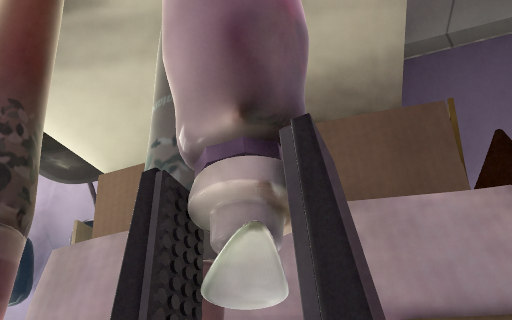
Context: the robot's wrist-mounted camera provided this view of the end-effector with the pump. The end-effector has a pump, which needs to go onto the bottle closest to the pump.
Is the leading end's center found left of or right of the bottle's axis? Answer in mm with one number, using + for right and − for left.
2
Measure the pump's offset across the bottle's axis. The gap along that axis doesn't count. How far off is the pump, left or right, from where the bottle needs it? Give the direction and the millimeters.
2 mm right
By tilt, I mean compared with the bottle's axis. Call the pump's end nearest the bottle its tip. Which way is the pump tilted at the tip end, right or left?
Right
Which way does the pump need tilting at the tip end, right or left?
Left
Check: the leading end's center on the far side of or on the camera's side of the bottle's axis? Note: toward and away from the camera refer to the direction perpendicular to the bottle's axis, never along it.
camera's side
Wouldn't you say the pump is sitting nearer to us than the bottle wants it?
Yes
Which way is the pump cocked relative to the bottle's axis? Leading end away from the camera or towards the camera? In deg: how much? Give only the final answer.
10° away
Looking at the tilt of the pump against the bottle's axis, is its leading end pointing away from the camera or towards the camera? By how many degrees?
10° away
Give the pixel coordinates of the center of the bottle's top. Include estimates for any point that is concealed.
(243, 177)
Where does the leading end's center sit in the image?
(251, 189)
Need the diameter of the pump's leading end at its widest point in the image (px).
118
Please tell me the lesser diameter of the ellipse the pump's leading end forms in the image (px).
66
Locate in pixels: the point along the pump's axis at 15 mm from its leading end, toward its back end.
(251, 241)
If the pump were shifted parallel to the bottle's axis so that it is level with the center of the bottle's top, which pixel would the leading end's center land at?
(250, 173)
